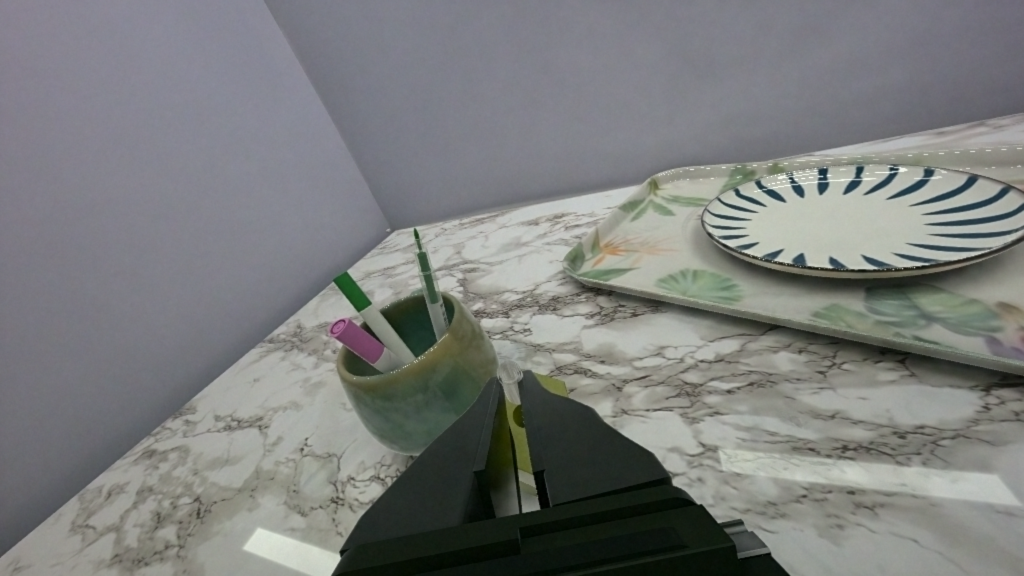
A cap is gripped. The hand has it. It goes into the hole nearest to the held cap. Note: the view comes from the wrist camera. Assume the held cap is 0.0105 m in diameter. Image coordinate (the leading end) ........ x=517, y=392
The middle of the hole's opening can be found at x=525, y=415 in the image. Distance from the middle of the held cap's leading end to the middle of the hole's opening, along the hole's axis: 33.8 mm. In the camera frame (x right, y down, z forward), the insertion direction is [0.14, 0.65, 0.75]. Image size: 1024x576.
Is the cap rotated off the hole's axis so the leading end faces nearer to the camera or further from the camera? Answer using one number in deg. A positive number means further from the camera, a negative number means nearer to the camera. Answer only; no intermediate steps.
13

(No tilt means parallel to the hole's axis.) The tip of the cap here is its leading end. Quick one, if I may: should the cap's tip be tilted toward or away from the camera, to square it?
Toward

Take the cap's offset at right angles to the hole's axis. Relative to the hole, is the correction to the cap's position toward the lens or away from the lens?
Away from the lens

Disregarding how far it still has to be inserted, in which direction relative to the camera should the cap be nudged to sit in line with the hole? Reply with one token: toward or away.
away

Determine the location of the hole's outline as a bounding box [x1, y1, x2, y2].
[512, 402, 537, 428]

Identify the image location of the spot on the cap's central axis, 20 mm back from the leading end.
x=513, y=384

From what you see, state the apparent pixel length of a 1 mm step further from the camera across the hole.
1.8

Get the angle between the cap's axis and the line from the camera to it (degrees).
11°

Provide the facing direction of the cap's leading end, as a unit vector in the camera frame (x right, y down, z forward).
[0.09, 0.47, 0.88]
